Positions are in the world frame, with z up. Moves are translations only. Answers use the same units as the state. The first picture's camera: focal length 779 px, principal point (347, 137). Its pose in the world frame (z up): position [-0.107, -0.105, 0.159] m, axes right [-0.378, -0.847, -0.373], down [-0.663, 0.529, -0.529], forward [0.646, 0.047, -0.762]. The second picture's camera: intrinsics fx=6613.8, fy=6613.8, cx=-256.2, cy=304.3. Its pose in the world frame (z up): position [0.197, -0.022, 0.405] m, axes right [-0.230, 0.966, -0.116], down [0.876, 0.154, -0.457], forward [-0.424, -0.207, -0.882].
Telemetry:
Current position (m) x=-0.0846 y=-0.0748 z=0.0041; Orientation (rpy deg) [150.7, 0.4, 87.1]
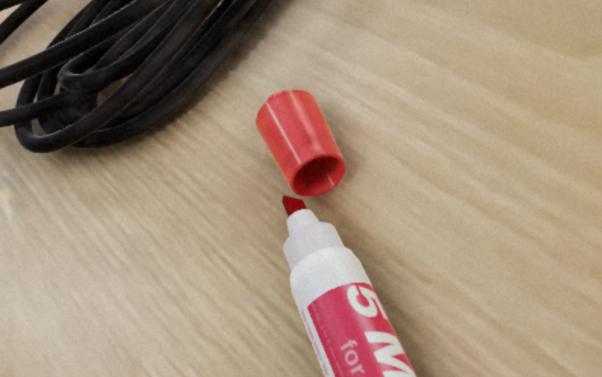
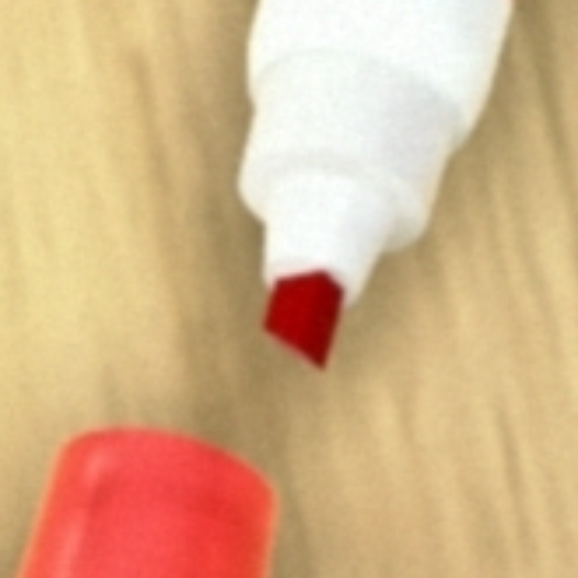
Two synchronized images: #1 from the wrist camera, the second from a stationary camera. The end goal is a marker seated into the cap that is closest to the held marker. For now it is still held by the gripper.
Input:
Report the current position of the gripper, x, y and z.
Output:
x=-0.0846 y=-0.0748 z=0.0041
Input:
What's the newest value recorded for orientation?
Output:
[150.7, 0.4, 87.1]
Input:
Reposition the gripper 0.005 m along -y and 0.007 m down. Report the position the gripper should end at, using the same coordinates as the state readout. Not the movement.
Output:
x=-0.0846 y=-0.0798 z=-0.0029
